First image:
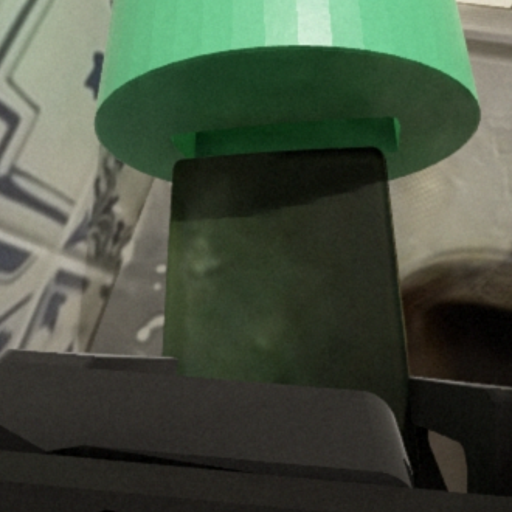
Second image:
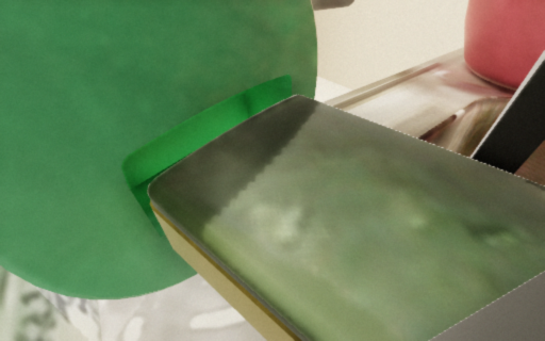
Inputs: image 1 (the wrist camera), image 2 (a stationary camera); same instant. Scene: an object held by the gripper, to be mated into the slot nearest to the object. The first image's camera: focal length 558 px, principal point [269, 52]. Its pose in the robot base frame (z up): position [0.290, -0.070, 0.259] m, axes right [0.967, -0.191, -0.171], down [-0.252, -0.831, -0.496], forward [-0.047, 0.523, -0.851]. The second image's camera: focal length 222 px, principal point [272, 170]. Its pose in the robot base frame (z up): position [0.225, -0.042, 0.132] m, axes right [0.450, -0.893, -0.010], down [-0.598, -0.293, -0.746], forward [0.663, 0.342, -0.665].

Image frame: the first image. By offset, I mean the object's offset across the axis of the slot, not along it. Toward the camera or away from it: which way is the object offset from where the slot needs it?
Away
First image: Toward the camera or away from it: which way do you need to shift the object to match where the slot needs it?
Toward
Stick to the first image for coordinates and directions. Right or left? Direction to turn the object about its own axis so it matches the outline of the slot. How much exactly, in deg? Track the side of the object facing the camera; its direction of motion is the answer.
0.8° left
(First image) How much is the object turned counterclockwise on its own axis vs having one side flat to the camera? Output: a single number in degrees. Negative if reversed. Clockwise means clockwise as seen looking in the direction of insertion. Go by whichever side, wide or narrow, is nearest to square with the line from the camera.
7.8
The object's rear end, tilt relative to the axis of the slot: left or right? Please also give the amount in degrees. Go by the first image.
0.3° right
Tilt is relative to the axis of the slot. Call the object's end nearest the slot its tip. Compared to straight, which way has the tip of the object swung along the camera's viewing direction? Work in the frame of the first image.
Toward the camera
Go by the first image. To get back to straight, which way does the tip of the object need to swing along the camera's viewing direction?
Away from the camera
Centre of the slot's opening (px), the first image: [286, 142]
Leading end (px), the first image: [279, 158]
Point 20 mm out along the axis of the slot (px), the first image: [288, 203]
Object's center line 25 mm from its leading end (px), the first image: [282, 238]
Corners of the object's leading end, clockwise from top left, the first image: [170, 154], [381, 140], [380, 162], [194, 174]
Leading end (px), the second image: [240, 153]
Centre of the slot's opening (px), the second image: [235, 141]
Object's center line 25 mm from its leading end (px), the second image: [300, 187]
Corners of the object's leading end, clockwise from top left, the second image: [136, 177], [296, 87], [288, 141], [168, 238]
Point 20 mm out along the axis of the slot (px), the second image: [280, 161]
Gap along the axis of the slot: 4.8 mm
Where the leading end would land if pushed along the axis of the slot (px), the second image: [230, 148]
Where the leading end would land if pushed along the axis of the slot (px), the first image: [279, 145]
